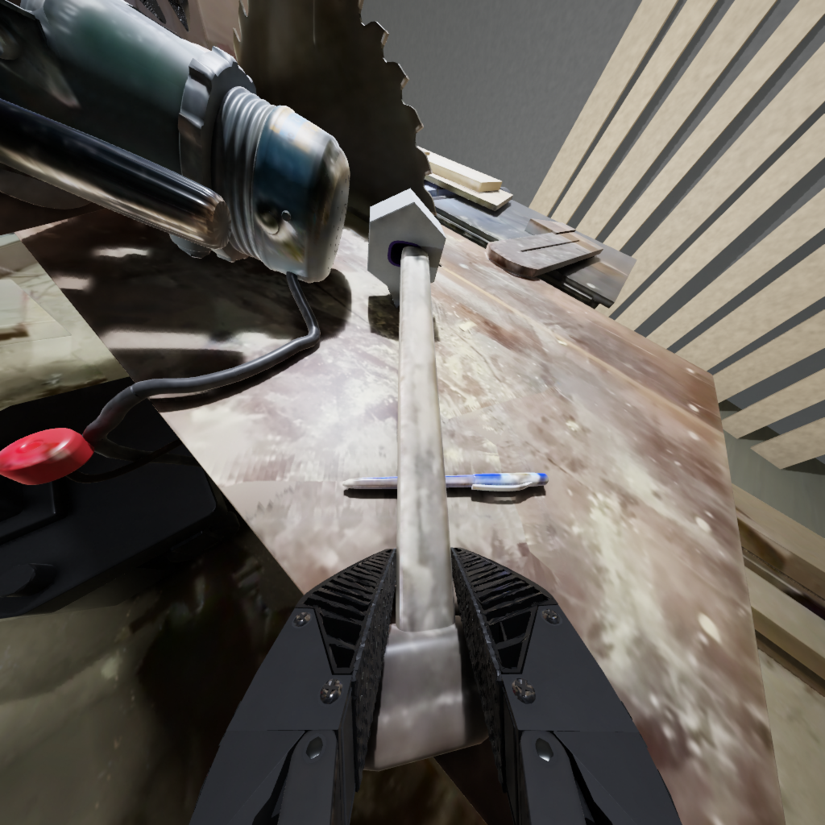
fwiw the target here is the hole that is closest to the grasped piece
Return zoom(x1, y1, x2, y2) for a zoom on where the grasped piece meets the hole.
zoom(350, 210, 470, 330)
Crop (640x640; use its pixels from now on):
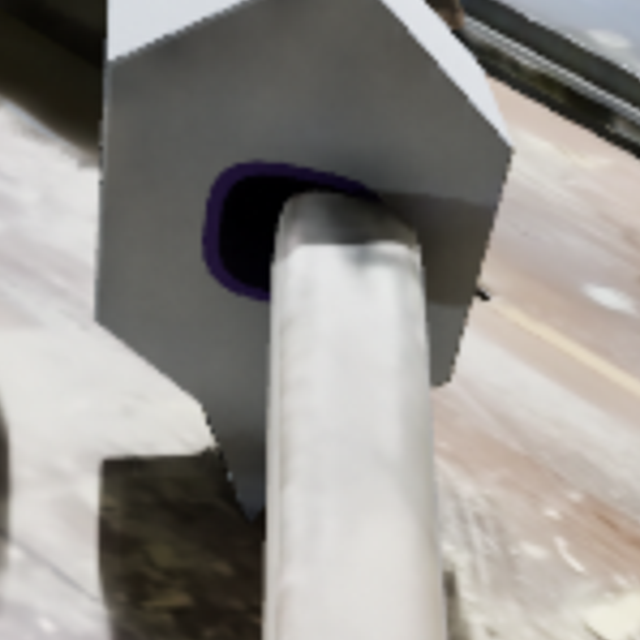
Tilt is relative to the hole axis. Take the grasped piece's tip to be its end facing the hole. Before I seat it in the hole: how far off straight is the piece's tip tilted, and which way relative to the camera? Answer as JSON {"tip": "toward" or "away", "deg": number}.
{"tip": "toward", "deg": 7}
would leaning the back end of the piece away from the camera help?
no
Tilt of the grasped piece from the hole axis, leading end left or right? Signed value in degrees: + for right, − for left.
5
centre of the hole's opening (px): [296, 239]
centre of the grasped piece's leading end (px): [345, 241]
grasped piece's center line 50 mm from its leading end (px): [352, 426]
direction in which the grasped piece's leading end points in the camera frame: [-0.02, -0.89, 0.45]
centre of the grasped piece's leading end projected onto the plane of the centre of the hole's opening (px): [344, 236]
